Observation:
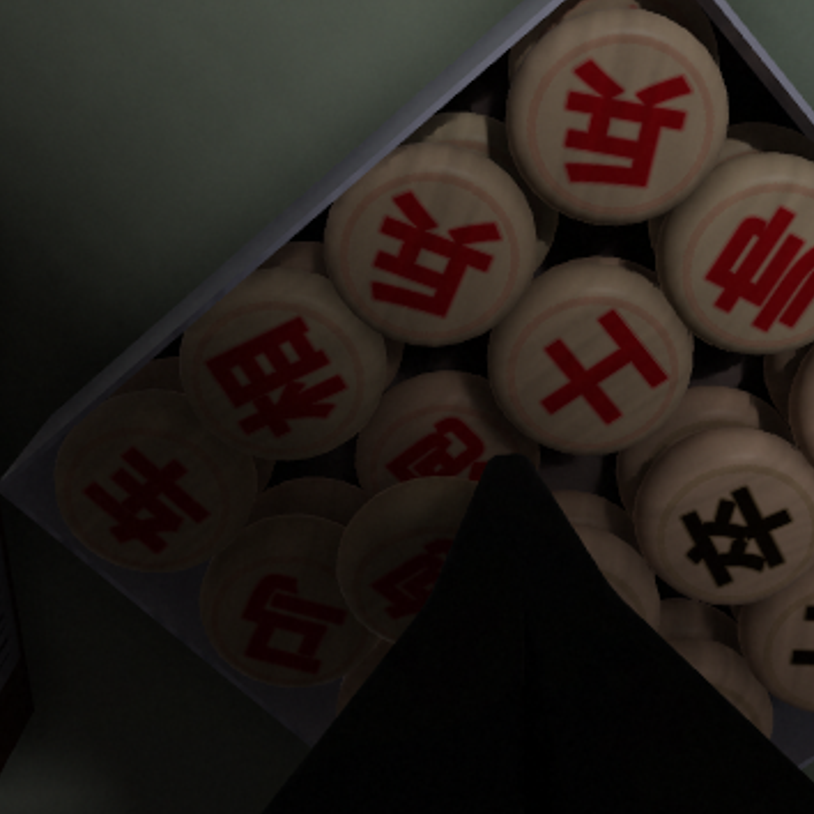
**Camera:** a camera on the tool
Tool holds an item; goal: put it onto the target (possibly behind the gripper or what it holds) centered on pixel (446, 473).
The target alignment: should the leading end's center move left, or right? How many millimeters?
0 mm
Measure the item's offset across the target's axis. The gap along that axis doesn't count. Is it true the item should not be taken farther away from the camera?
Yes
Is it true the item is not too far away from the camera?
No
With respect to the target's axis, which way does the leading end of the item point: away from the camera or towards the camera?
Towards
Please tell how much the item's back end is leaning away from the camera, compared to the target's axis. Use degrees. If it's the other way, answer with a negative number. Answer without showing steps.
8.2
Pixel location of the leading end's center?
[441, 540]
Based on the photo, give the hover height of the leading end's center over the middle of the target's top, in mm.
9
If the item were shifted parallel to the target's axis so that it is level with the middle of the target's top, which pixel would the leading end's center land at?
[444, 498]
